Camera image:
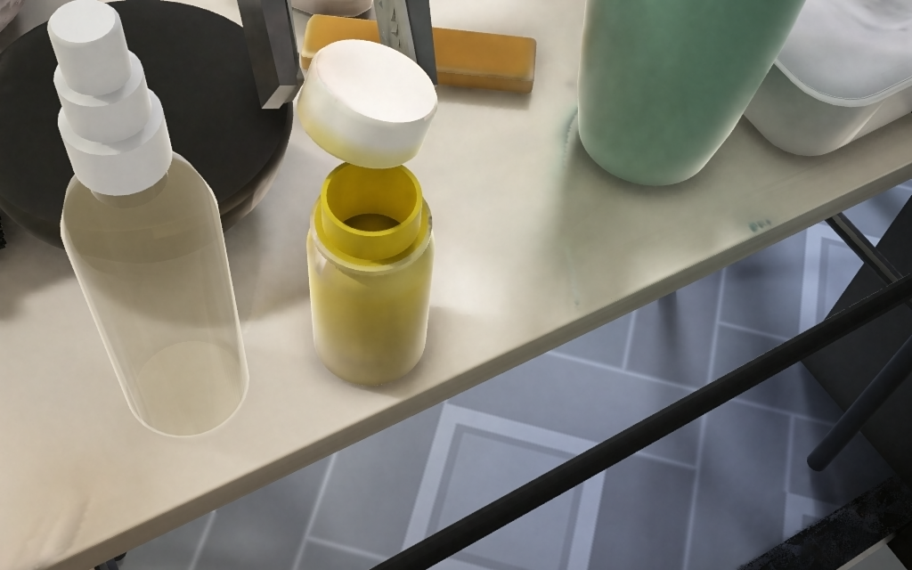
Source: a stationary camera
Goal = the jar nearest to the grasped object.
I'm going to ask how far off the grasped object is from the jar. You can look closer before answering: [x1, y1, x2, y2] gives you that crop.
[260, 50, 500, 290]
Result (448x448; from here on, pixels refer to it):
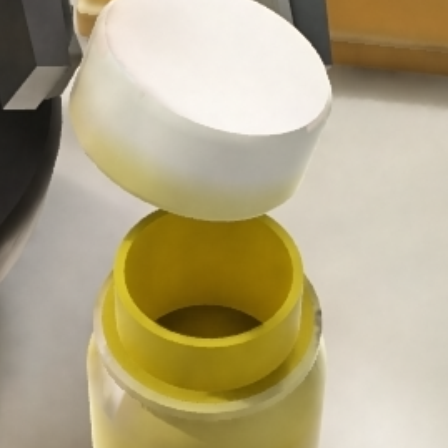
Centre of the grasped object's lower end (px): (186, 139)
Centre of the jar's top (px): (209, 270)
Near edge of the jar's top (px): (208, 347)
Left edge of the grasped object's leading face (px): (65, 109)
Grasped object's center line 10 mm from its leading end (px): (209, 79)
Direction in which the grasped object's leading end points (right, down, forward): [-0.35, 0.64, 0.68]
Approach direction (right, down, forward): [-0.07, 0.55, 0.83]
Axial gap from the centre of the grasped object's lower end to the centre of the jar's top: 22.3 mm
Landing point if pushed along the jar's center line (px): (186, 248)

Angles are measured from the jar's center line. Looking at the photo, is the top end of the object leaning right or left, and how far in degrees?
Right, 17°

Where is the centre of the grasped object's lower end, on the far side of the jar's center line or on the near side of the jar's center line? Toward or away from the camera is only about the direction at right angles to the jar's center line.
Far side

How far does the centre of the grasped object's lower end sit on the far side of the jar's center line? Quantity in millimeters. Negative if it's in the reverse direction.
3.8

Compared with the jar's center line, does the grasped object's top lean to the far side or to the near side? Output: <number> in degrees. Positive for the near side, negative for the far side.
-9

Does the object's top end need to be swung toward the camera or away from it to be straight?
The top end needs to be swung toward the camera.
